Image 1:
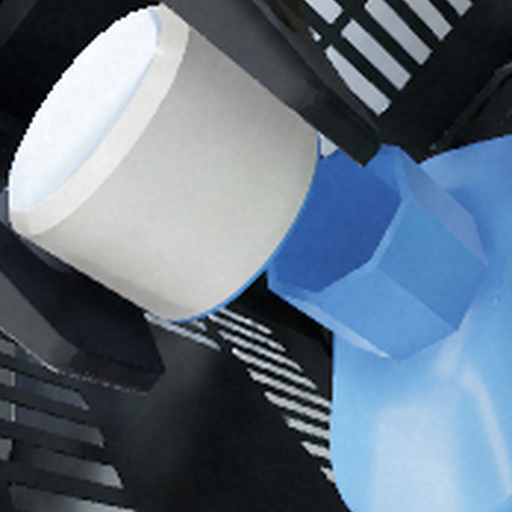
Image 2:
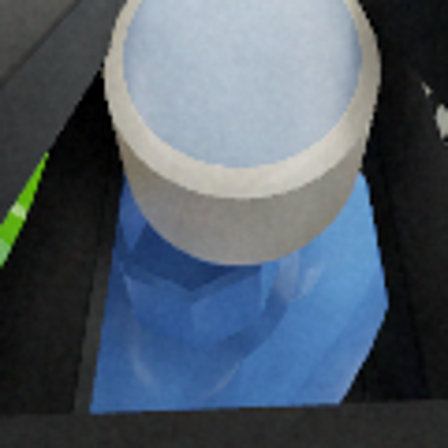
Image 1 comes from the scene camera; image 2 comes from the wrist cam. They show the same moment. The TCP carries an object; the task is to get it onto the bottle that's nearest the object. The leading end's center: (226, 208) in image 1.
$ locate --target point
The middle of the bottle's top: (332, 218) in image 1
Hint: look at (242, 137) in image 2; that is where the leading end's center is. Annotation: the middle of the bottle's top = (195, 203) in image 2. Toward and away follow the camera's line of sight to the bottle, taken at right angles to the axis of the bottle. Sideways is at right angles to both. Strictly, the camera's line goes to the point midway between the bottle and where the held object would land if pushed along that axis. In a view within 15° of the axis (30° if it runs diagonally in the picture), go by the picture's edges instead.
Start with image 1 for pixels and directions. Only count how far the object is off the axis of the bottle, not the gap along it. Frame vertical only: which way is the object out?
Toward the bottom

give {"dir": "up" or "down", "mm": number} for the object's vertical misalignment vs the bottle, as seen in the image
{"dir": "down", "mm": 6.8}

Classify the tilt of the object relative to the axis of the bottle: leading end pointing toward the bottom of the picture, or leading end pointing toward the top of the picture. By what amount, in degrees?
0 degrees

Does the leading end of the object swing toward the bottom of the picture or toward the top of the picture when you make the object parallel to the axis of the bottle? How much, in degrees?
0 degrees

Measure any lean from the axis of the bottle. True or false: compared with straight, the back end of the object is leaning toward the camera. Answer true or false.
false

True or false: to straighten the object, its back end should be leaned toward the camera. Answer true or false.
true
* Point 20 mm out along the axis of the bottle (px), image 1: (221, 132)
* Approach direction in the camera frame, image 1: [0.66, 0.40, 0.63]
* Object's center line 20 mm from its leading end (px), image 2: (242, 54)
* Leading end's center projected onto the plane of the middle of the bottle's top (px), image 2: (243, 188)
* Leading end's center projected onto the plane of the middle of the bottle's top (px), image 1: (303, 263)
